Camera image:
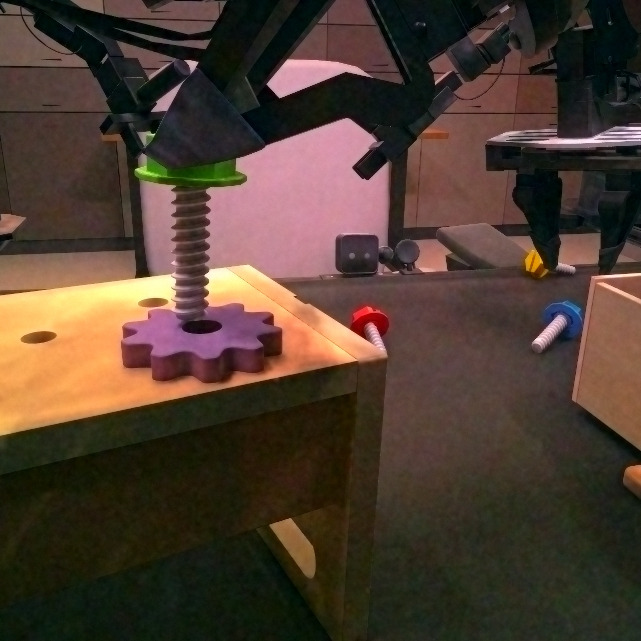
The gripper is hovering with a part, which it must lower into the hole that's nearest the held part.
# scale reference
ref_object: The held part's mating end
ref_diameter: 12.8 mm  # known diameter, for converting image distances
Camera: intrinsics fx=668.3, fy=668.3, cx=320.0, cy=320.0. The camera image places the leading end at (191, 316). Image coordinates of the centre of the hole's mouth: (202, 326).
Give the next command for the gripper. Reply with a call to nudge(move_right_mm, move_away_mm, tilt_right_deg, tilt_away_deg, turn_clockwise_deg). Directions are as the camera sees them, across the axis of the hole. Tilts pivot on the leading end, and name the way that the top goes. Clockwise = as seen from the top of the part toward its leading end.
nudge(3.3, -3.7, -4, -1, 0)

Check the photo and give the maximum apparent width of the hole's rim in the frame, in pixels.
40 px

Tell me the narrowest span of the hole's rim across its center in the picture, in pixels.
14 px

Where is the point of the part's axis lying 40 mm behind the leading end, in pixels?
(193, 198)

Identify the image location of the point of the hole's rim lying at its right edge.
(222, 325)

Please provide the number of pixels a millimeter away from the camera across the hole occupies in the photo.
1.0

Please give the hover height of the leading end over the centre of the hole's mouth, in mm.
2.5 mm

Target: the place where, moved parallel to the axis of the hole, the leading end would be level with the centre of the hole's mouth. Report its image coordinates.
(192, 323)

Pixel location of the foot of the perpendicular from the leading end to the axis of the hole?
(201, 319)

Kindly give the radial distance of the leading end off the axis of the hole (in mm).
5.0 mm
